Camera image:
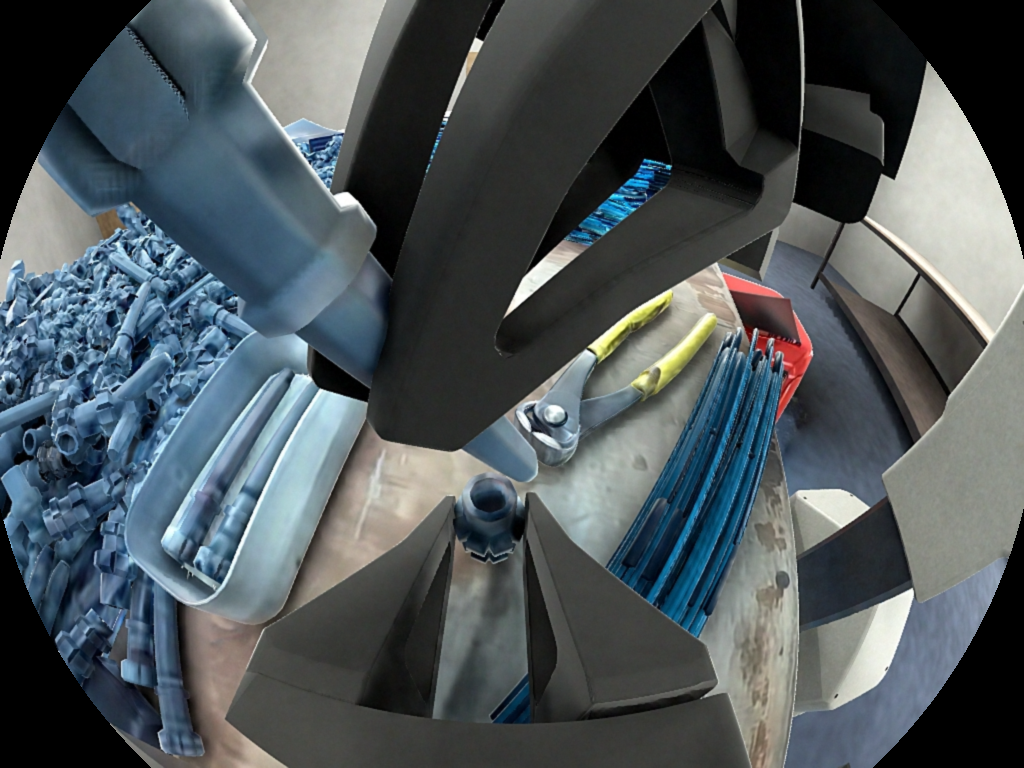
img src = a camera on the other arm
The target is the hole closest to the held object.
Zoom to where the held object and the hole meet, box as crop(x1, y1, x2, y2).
crop(410, 330, 620, 540)
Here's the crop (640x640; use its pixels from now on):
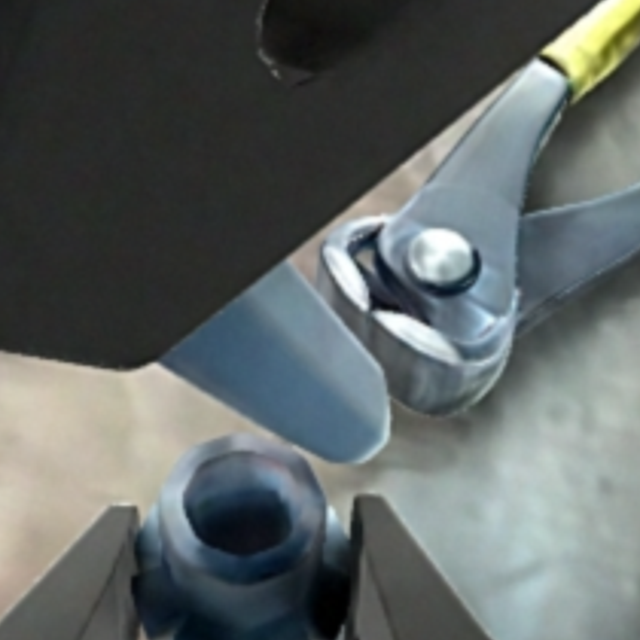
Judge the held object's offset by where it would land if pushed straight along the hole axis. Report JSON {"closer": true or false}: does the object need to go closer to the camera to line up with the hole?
{"closer": true}
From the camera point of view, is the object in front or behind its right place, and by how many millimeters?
Behind, 4 mm
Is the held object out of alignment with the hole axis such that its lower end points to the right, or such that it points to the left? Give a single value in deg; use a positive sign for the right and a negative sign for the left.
19
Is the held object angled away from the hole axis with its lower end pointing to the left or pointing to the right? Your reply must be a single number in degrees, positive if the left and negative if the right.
-19
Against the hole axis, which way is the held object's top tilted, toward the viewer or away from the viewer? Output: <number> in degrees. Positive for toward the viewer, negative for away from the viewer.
18
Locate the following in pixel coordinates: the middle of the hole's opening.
[242, 502]
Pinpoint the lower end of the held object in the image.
[351, 425]
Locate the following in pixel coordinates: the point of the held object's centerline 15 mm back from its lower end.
[295, 377]
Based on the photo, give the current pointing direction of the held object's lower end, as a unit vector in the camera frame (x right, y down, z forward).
[0.30, 0.44, 0.85]
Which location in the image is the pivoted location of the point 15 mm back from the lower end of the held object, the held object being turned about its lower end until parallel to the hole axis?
[370, 323]
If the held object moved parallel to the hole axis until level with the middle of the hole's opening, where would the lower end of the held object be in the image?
[343, 472]
